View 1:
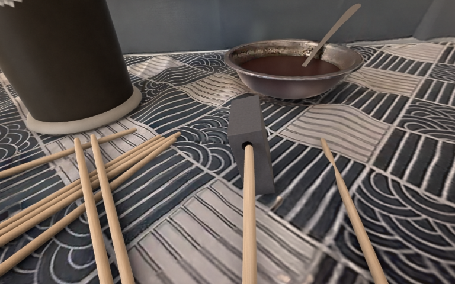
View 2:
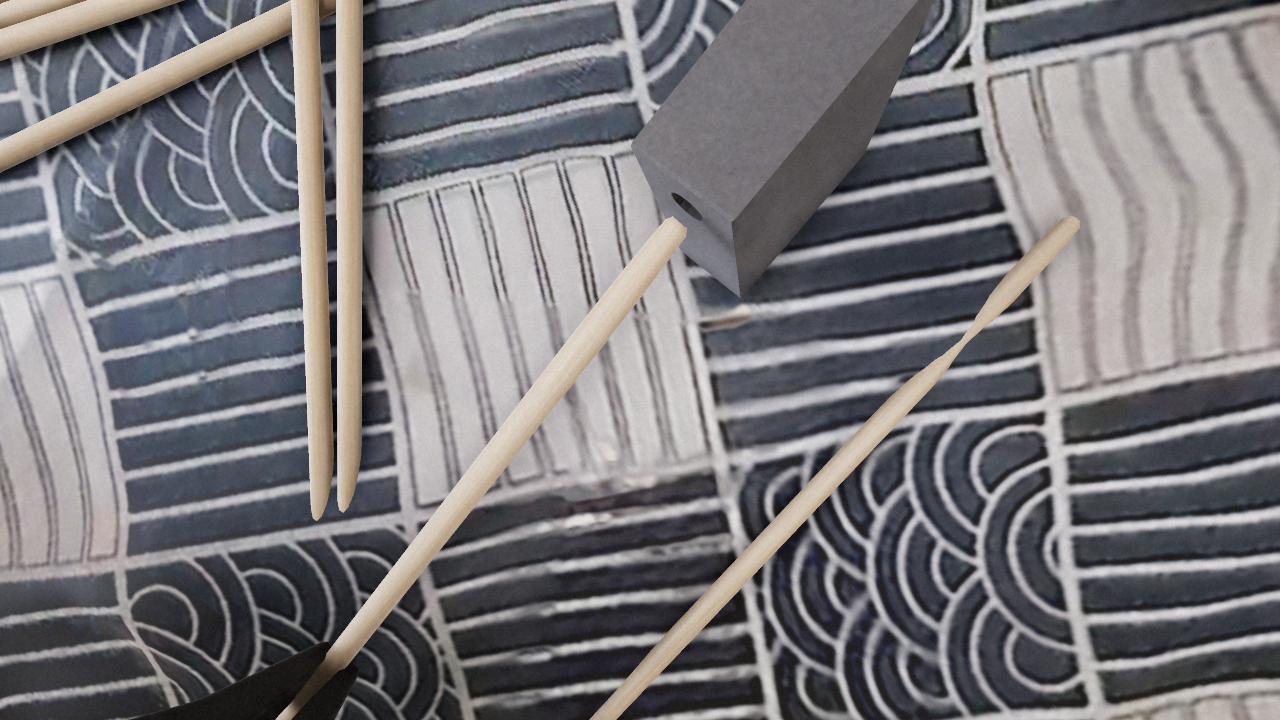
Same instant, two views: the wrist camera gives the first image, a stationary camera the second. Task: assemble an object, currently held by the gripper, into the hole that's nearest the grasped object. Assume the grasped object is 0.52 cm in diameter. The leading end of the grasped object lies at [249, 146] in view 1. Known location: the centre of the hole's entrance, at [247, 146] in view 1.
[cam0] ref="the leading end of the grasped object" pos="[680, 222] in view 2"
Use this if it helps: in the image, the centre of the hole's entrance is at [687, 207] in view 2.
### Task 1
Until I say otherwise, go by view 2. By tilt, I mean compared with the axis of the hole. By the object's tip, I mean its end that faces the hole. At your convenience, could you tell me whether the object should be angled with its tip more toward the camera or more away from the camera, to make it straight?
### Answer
Away
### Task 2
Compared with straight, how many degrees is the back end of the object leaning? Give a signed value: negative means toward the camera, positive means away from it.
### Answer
+12°
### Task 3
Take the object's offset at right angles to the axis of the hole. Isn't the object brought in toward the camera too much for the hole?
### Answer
Yes
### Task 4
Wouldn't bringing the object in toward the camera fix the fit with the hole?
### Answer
No
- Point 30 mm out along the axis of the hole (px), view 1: [247, 188]
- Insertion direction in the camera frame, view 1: [0.08, -0.61, 0.79]
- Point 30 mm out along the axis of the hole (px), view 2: [564, 355]
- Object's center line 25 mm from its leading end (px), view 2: [583, 346]
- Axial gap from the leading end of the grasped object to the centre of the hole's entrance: 2.9 mm
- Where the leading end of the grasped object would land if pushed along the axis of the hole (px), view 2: [692, 207]
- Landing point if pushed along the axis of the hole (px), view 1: [249, 143]
